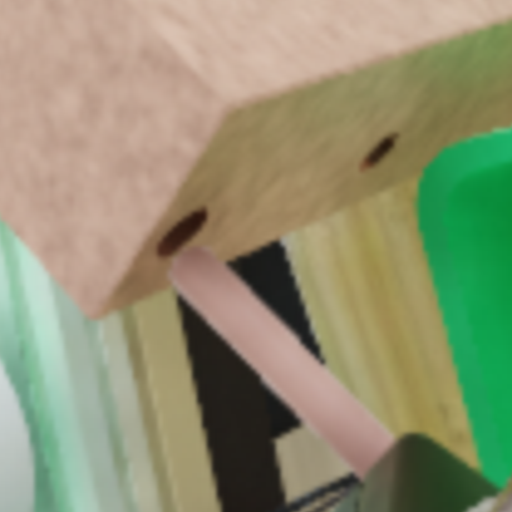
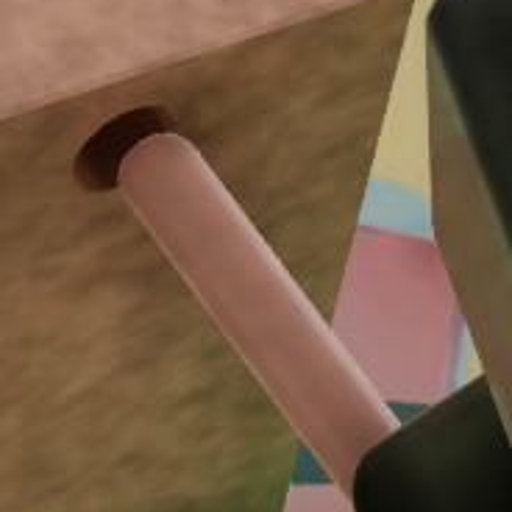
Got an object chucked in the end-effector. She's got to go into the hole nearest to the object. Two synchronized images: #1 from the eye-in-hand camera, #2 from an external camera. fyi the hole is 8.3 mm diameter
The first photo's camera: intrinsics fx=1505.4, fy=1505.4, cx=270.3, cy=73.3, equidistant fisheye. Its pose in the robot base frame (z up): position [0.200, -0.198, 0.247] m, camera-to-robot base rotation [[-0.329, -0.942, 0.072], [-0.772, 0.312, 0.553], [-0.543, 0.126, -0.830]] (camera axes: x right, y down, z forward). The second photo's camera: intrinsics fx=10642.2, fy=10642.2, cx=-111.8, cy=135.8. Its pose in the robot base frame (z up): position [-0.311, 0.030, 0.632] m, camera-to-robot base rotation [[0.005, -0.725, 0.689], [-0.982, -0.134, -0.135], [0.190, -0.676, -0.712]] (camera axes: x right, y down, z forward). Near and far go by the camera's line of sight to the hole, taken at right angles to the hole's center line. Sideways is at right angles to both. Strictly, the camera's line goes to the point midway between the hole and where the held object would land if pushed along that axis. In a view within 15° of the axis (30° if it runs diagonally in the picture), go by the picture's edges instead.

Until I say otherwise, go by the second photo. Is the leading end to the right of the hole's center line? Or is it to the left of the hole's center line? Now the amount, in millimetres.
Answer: 1.0 mm right
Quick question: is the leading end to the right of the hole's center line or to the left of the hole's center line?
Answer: right
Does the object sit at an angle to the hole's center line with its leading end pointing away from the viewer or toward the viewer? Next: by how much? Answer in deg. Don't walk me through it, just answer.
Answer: 1 degree toward
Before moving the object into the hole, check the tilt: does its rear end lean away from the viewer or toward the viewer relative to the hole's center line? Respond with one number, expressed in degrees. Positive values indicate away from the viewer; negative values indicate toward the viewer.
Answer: 1
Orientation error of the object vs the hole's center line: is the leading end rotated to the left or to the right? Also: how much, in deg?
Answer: 1 degree left
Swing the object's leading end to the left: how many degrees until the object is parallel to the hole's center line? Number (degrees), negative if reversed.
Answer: -1
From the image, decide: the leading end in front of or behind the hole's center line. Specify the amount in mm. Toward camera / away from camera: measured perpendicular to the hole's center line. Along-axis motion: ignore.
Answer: 2.4 mm in front
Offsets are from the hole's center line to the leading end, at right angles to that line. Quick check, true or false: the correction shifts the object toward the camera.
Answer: False
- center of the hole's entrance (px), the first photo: [181, 233]
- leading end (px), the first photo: [181, 256]
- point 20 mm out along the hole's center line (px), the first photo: [294, 354]
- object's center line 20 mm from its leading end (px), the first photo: [298, 377]
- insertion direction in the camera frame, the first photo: [-0.67, -0.67, 0.34]
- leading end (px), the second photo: [144, 152]
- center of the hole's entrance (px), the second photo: [124, 148]
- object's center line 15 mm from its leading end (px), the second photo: [256, 303]
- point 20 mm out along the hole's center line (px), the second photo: [268, 352]
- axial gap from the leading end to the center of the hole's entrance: 2.6 mm
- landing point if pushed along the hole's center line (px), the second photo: [126, 125]
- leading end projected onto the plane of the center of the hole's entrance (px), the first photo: [167, 241]
